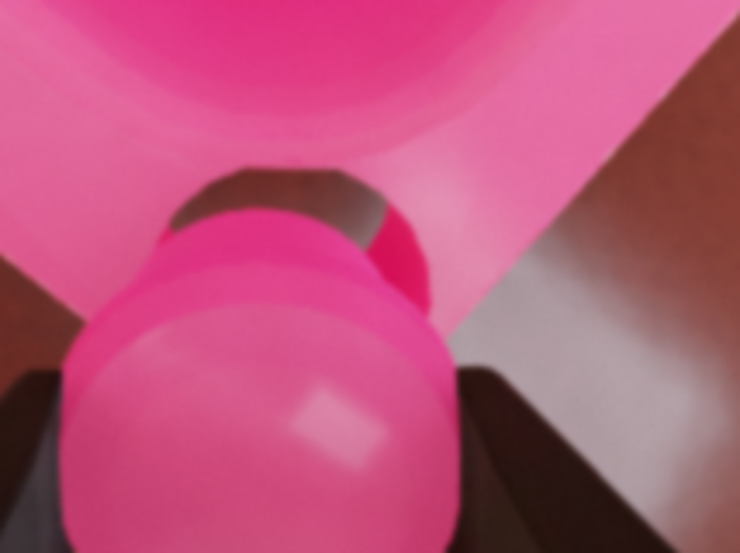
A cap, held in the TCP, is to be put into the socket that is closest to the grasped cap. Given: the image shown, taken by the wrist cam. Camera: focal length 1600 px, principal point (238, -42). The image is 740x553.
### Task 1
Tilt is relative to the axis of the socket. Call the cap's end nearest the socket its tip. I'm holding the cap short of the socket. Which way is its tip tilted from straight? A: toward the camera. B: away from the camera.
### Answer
A
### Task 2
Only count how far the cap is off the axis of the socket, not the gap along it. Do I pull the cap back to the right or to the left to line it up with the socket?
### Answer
right
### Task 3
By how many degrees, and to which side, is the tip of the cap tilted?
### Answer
2° to the right
